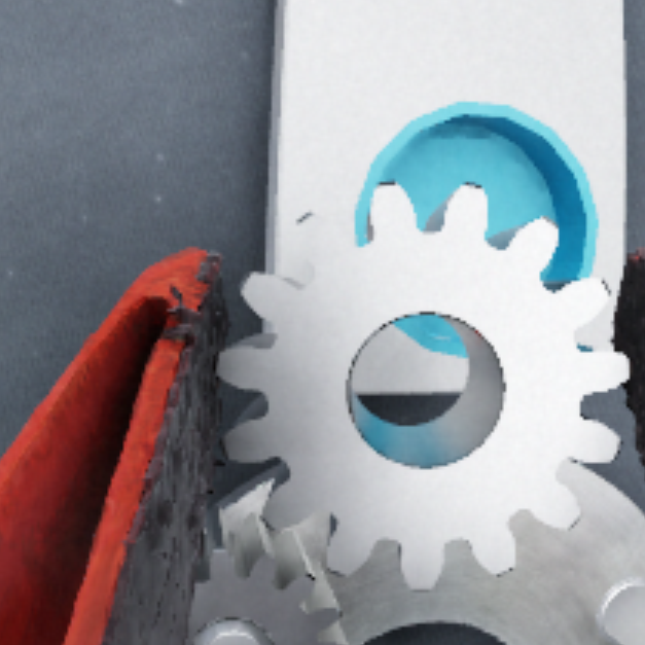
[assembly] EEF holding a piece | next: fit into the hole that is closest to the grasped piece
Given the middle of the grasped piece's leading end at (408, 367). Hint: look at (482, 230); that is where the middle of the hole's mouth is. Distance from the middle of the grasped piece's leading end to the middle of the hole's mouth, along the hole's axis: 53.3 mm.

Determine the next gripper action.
Tilt the piece's tail end 10° right and 3° down in the image, pivoting on its leading end. Move the piece 0.028 m right and 0.018 m up in the image. Then push it straight in.

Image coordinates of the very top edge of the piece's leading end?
(407, 201)

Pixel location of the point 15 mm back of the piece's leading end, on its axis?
(418, 379)

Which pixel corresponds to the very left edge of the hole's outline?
(367, 230)

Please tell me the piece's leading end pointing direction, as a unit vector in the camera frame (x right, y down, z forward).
[-0.04, 0.15, 0.99]

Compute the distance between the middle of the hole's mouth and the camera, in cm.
17.1 cm

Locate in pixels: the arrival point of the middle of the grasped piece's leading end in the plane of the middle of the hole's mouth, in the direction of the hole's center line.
(337, 325)
